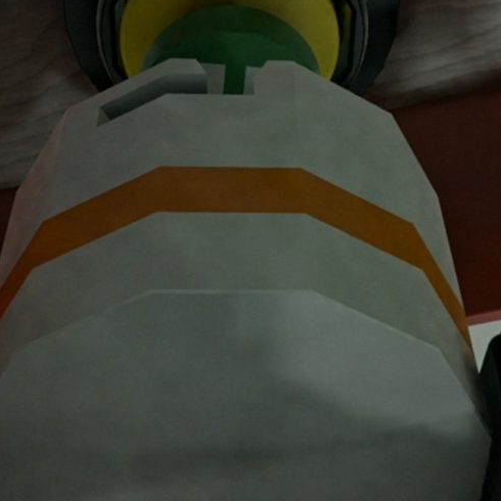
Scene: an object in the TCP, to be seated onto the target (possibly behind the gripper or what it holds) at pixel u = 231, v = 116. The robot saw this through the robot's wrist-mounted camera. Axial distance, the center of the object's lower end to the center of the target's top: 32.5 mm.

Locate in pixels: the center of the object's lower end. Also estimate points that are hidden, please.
(229, 237)
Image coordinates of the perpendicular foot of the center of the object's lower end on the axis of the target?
(232, 228)
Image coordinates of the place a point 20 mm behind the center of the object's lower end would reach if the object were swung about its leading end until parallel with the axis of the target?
(230, 324)
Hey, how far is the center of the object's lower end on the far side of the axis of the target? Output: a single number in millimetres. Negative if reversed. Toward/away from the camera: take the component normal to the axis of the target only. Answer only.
1.6
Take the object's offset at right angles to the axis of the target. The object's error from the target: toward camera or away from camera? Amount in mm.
Away from camera, 1.6 mm.
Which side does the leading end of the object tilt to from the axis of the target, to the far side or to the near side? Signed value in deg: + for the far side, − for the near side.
-1.0
